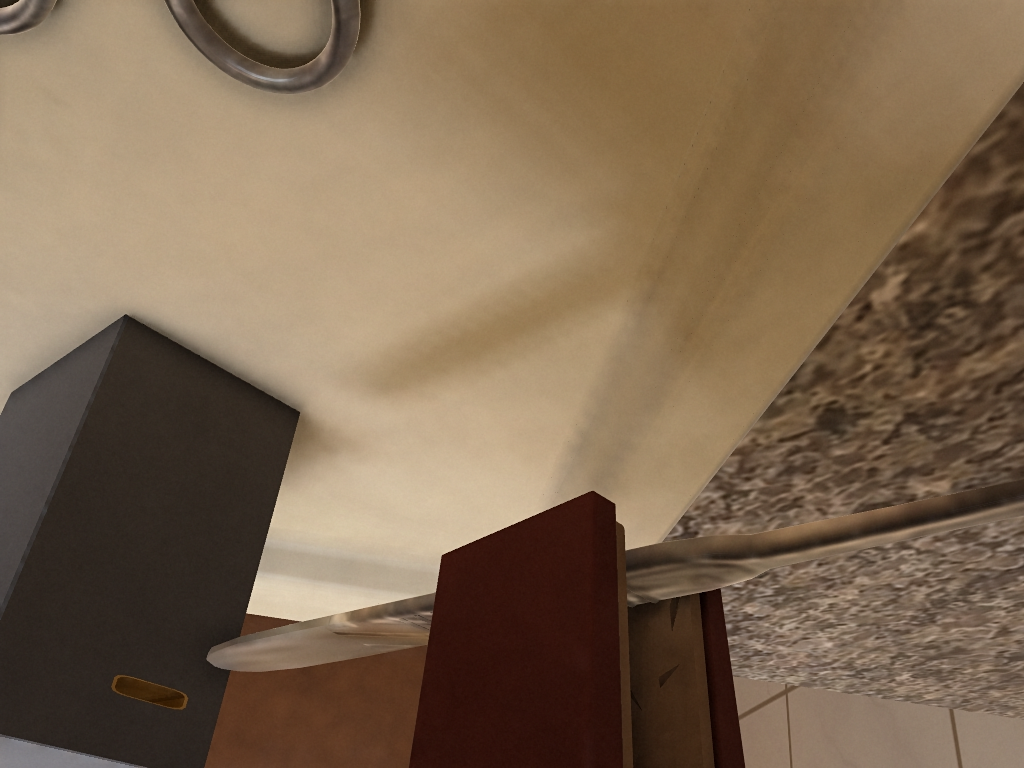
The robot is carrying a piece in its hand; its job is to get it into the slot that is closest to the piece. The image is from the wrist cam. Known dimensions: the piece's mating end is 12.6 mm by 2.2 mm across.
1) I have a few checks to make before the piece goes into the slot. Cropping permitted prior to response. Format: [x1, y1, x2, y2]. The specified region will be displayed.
[20, 358, 430, 768]
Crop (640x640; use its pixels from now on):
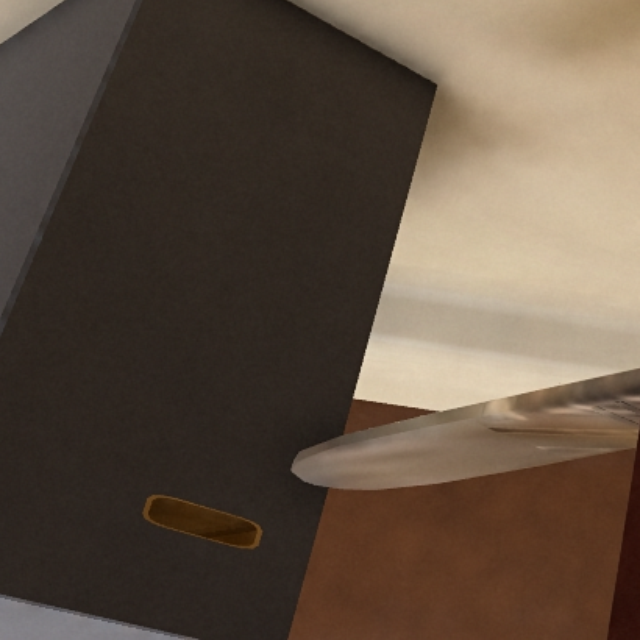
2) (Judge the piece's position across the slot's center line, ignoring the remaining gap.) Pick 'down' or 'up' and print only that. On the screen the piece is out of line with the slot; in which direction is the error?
up
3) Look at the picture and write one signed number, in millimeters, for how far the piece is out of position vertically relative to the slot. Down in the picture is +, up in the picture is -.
-3 mm
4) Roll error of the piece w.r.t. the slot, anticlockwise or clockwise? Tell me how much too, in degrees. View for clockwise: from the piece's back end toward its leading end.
clockwise, 1°
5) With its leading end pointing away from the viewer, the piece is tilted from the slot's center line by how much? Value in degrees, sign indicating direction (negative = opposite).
3
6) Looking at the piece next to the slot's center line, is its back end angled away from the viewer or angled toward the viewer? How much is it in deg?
toward, 3°
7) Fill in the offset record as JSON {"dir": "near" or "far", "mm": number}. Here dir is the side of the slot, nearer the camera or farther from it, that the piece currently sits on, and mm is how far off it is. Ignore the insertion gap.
{"dir": "far", "mm": 4}
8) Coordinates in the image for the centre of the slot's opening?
(204,522)
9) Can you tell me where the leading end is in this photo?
(310,476)
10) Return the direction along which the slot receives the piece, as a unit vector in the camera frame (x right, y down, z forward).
[-0.75, 0.29, 0.59]
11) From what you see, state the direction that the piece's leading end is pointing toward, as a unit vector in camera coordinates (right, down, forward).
[-0.71, 0.30, 0.63]
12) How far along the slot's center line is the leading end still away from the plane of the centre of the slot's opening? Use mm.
15 mm
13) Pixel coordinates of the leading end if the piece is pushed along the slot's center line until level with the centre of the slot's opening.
(238,489)
